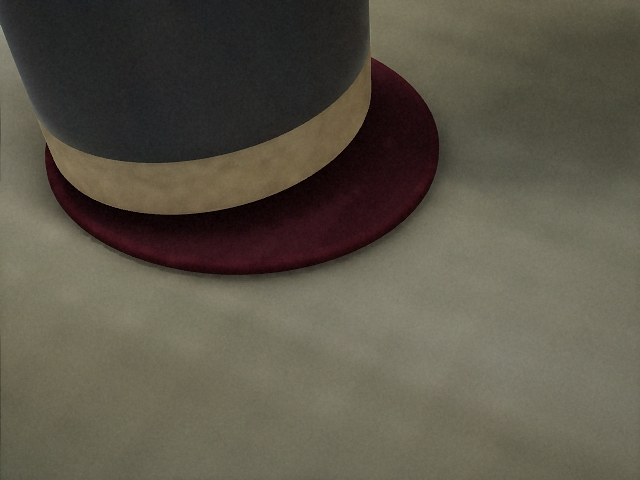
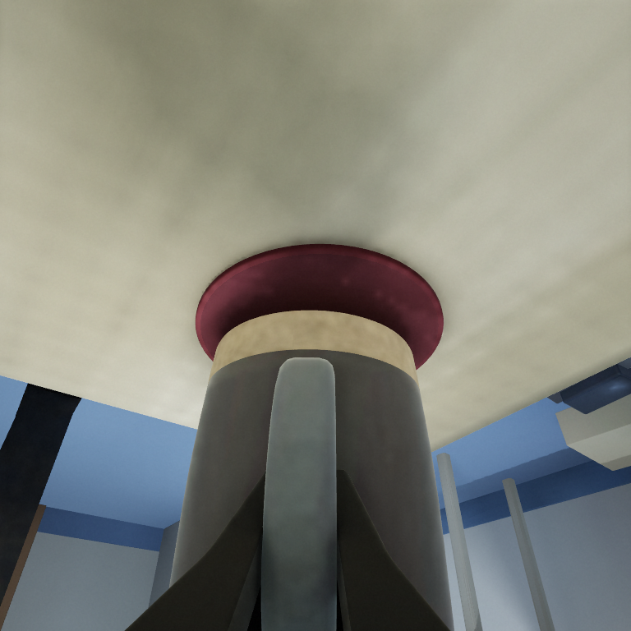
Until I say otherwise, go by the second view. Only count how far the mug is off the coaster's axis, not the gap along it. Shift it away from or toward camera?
Toward

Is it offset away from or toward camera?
Away

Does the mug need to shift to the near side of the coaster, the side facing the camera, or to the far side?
near

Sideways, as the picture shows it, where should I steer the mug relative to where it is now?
Further right

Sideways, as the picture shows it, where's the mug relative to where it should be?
Too far left

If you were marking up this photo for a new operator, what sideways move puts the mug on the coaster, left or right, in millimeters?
Right, 1.7 mm

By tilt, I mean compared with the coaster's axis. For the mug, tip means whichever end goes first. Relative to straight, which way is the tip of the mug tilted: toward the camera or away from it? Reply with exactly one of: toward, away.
toward

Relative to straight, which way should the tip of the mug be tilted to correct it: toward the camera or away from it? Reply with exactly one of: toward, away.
away

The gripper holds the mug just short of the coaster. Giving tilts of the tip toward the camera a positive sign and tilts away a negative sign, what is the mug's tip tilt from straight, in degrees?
+7°
